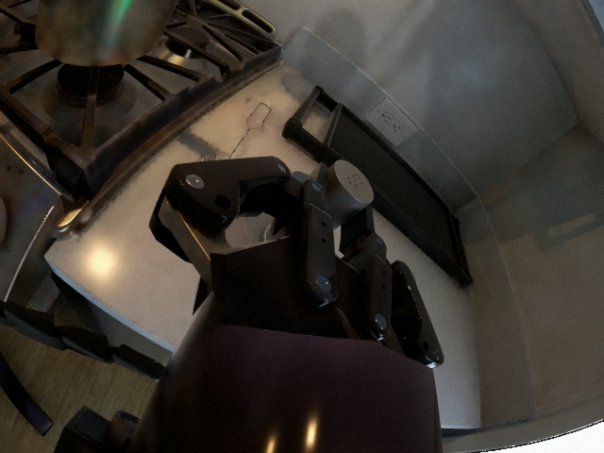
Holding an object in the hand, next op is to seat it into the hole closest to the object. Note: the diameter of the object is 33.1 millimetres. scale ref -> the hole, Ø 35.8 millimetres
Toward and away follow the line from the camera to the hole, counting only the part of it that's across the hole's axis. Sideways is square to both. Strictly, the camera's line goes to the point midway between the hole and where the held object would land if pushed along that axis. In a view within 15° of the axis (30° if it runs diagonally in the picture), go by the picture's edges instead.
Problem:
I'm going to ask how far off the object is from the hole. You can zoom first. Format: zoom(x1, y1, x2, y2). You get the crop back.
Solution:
zoom(210, 120, 390, 300)
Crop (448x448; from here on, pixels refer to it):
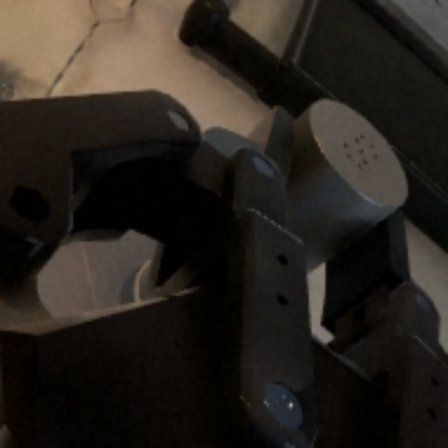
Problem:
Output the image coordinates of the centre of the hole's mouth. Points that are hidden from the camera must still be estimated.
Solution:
(169, 312)
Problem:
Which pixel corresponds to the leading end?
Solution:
(179, 304)
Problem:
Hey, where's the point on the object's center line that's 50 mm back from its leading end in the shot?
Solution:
(282, 218)
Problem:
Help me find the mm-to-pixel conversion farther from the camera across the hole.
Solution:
2.3
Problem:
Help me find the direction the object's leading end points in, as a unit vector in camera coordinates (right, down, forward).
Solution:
[-0.58, 0.49, 0.65]
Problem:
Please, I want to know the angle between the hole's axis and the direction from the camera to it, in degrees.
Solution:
42.3 degrees
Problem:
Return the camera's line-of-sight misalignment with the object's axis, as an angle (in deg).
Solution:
44.3 degrees
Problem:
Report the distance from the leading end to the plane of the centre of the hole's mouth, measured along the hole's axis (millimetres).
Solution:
9.5 mm
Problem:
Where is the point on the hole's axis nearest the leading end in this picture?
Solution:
(184, 299)
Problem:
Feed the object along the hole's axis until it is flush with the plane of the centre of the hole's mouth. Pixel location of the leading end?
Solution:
(164, 317)
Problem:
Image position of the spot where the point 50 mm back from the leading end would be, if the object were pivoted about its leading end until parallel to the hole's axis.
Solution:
(280, 219)
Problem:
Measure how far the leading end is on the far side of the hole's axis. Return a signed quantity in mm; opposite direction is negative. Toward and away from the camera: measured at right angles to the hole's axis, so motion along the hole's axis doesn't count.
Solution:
-3.2
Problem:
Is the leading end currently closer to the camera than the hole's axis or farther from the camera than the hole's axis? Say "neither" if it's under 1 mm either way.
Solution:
Closer
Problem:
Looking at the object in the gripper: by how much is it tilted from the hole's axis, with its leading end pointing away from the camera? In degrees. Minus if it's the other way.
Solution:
-0.9
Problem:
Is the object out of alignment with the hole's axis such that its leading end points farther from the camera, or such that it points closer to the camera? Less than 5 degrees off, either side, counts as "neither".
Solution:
neither
